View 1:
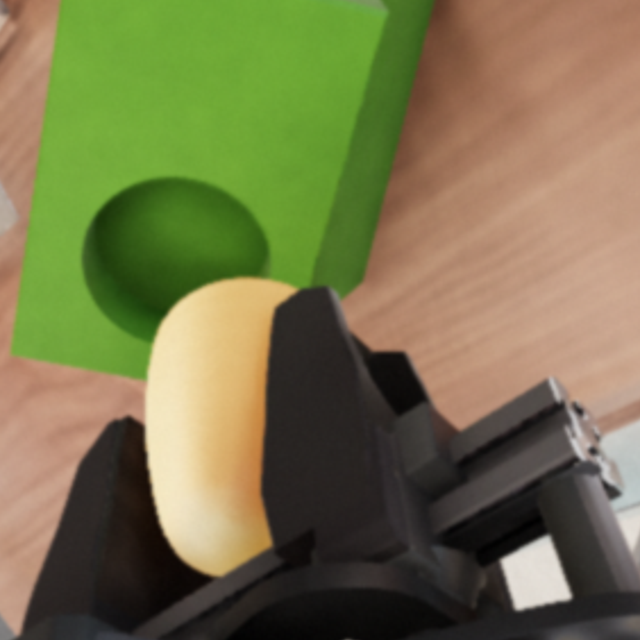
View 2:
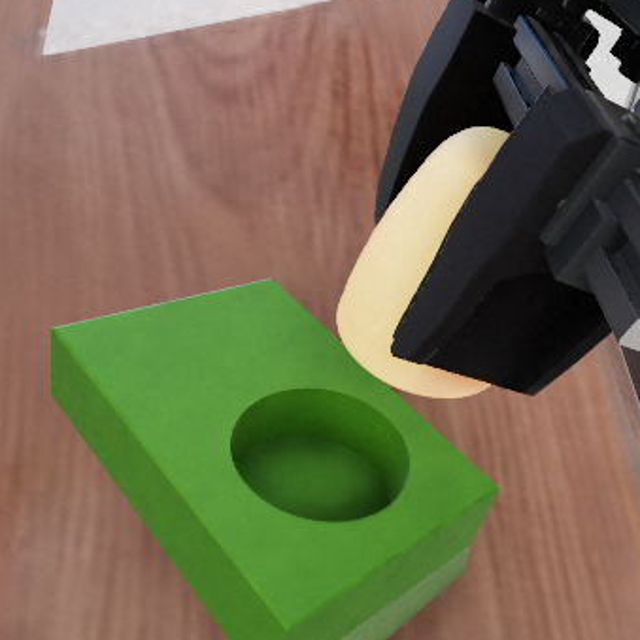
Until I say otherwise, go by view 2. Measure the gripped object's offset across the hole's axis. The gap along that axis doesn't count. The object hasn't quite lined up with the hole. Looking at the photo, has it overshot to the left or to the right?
It has overshot to the right.
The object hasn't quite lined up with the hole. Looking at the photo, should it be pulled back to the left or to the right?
It should be pulled back to the left.
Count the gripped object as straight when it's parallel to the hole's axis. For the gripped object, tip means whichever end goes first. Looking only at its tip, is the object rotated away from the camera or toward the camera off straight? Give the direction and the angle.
Away from the camera, 7°
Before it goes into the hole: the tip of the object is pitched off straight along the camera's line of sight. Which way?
Away from the lens
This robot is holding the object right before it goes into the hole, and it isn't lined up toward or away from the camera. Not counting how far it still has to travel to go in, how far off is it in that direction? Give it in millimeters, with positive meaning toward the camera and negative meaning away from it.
-11.4 mm
